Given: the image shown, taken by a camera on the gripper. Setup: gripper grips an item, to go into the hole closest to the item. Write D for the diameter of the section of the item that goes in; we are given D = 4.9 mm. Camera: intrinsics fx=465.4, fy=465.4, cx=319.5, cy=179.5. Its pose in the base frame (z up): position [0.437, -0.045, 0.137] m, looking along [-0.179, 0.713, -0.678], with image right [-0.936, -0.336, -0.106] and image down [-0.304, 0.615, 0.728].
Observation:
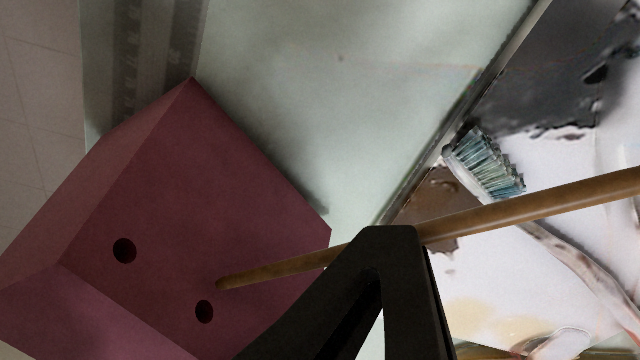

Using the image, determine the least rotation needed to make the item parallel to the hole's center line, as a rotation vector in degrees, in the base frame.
[-3, 2, 9]
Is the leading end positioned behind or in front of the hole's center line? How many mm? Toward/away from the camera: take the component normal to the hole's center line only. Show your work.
Leading end at (217, 284), hole at (204, 311)
Gap along the axis ≈ 1.7 mm
Pushed straight in, it lands at (213, 285)
Its miss has a component of 15.5 px away from the viewer
Scale that way ≈ 2.53 px/mm
Offset = 15.5 / 2.53 = 6.1 mm
Answer: 6.1 mm behind
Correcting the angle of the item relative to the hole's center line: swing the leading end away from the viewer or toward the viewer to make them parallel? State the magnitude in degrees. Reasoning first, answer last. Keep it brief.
Leading end at (217, 284)
50 mm back along its center line: (370, 246)
If it were straight, that would be at (356, 239)
The difference has a component of 14.0 px away from the viewer
At about 1.76 px/mm, that's 14.0 / 1.76 = 8.0 mm
Its back end leans asin(8.0 / 50) = 9° that way, so its leading end points toward the viewer
Answer: 9° away
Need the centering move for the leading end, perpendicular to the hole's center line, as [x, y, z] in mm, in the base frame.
[0.5, -0.3, 8.8]
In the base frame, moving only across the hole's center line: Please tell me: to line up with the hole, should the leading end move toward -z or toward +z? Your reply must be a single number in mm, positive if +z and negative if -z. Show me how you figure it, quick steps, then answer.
Move toward the bottom of the picture ≈ 6.4 mm, along [-0.53, 0.36, 0.77]
Move away from the viewer ≈ -6.1 mm, along [-0.64, 0.43, -0.64]
z: 6.4 × 0.77 + -6.1 × -0.64 = 8.8 mm
Answer: +8.8
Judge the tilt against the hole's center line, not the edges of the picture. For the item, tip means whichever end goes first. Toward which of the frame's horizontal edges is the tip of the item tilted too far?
Toward the top edge
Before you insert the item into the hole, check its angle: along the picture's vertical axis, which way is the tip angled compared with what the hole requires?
Up
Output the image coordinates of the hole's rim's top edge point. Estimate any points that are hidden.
(201, 299)
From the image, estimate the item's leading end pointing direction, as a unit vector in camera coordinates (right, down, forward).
[-0.89, 0.28, 0.36]
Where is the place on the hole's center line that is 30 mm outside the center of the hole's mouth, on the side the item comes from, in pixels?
(282, 288)
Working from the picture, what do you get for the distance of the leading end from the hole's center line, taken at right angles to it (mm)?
8.9
